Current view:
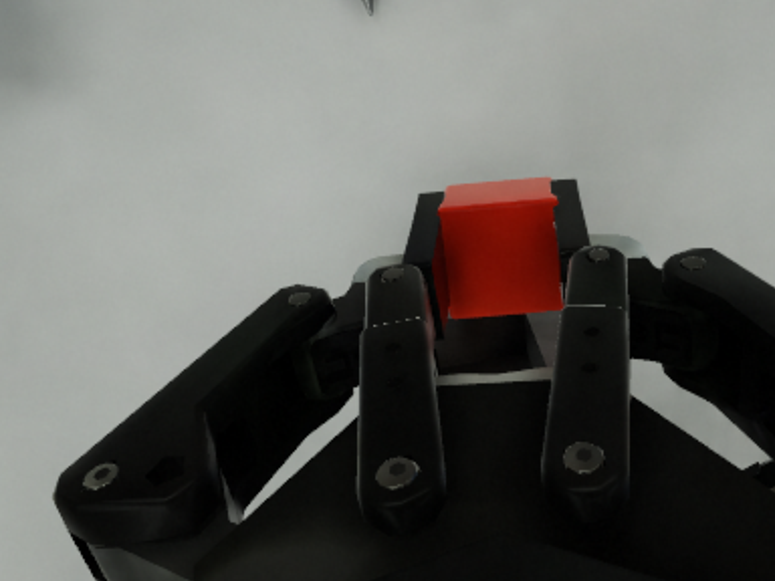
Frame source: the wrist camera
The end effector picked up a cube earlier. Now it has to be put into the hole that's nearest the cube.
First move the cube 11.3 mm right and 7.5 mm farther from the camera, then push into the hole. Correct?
No. That move goes the wrong way. Tilt the cube's back end 10° closer to the camera, pivoting on its leading end. Twist it 10° counterclockwise, as seen from its back end. Shift the cube 11.3 mm left and 7.5 mm farther from the camera. Then slide it straight in.
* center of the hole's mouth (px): x=473, y=345
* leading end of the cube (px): x=508, y=296
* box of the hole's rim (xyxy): [408, 305, 548, 394]
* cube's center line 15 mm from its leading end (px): x=503, y=243
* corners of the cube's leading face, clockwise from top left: x=457, y=283, x=560, y=274, x=568, y=311, x=448, y=322
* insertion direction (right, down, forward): [0.10, 0.92, 0.39]
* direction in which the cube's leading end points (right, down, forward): [0.10, 0.97, 0.22]
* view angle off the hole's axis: 57°
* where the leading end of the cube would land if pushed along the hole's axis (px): x=514, y=356
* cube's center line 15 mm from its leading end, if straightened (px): x=503, y=247
